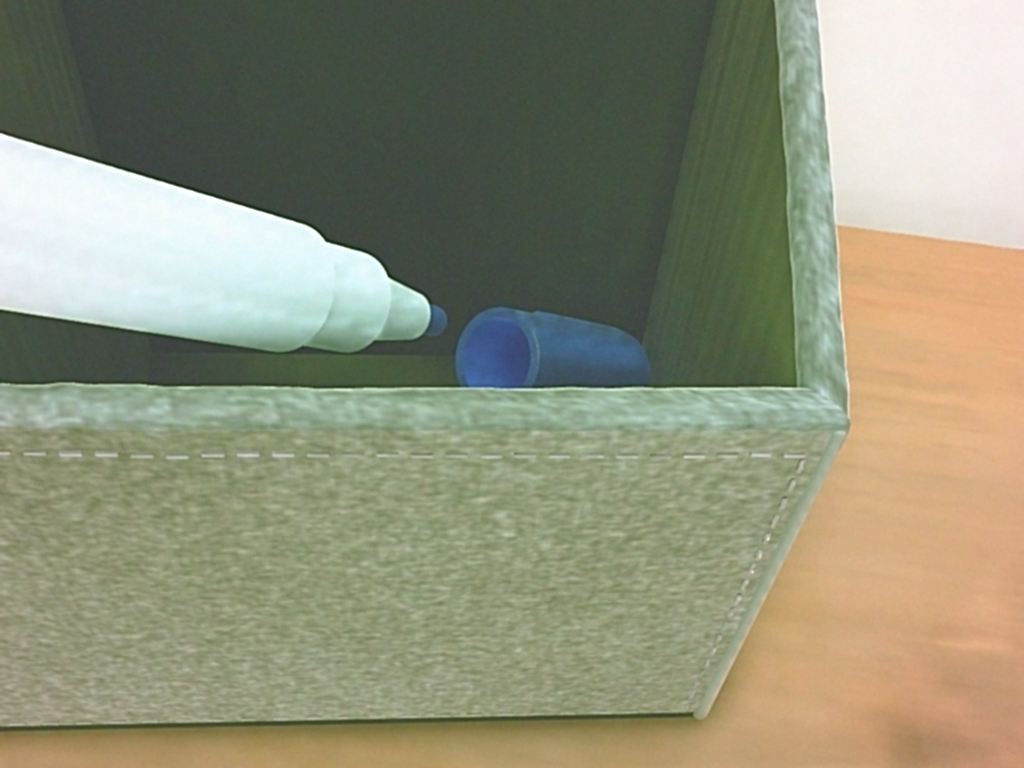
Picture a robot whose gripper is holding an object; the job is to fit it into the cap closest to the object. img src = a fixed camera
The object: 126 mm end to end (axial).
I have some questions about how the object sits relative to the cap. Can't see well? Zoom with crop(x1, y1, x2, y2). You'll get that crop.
crop(270, 80, 690, 500)
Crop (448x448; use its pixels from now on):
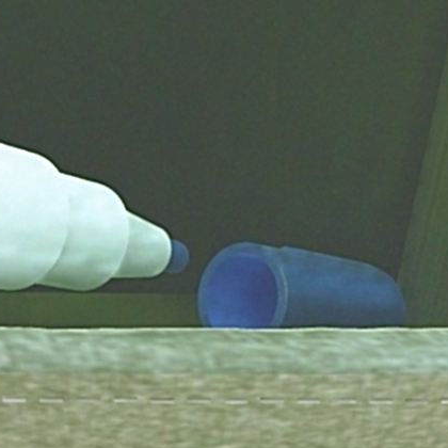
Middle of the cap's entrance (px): [241, 297]
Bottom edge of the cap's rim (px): [234, 342]
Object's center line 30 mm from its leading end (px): [11, 220]
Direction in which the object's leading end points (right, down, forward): [0.53, 0.09, 0.84]
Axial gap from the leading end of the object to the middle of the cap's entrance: 19 mm
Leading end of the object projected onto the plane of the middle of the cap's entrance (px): [266, 271]
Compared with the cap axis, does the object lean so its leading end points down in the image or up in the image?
Down
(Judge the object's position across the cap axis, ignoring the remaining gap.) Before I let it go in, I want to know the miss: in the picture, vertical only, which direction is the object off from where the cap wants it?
Up
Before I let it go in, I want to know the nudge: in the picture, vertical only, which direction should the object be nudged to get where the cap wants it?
Down
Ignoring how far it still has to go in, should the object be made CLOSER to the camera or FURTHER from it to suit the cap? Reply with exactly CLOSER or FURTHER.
FURTHER
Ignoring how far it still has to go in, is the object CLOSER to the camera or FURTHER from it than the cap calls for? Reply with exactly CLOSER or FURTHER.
CLOSER
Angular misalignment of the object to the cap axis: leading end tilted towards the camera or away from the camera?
Away
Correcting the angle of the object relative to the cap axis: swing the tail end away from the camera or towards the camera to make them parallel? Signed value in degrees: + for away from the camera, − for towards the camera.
2
